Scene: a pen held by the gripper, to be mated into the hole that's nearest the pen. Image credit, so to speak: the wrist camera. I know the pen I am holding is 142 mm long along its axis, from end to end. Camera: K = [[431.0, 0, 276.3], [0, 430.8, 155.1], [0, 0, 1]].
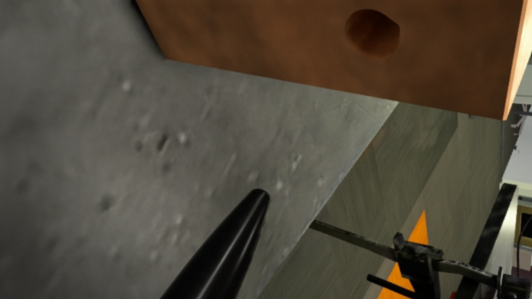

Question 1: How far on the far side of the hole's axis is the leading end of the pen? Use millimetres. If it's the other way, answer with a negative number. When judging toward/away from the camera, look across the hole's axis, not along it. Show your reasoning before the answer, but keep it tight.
Leading end at (262, 194), hole at (372, 35)
Gap along the axis ≈ 34.5 mm
Pushed straight in, it lands at (352, 67)
Its miss has a component of 38.1 px farther from the camera
Scale that way ≈ 3.93 px/mm
Offset = 38.1 / 3.93 = 9.7 mm
Answer: 9.7
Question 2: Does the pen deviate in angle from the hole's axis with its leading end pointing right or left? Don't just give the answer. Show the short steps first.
Leading end at (262, 194)
10 mm back along its center line: (232, 245)
If it were straight, that would be at (228, 243)
The difference has a component of 4.3 px right
At about 6.55 px/mm, that's 4.3 / 6.55 = 0.7 mm
Its back end leans asin(0.7 / 10) = 4° that way, so its leading end points left
Answer: left
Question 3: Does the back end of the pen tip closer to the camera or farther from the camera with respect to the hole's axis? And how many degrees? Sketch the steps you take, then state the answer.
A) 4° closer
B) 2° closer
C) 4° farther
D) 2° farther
Leading end at (262, 194)
10 mm back along its center line: (232, 245)
If it were straight, that would be at (228, 243)
The difference has a component of 0.5 px closer to the camera
At about 1.9 px/mm, that's 0.5 / 1.9 = 0.3 mm
Its back end leans asin(0.3 / 10) = 2° that way, so its leading end points farther from the camera
Answer: B
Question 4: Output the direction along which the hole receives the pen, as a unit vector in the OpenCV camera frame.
[0.51, -0.71, 0.49]
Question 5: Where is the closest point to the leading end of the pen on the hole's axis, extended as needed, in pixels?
(276, 170)
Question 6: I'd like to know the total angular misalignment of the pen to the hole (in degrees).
4°
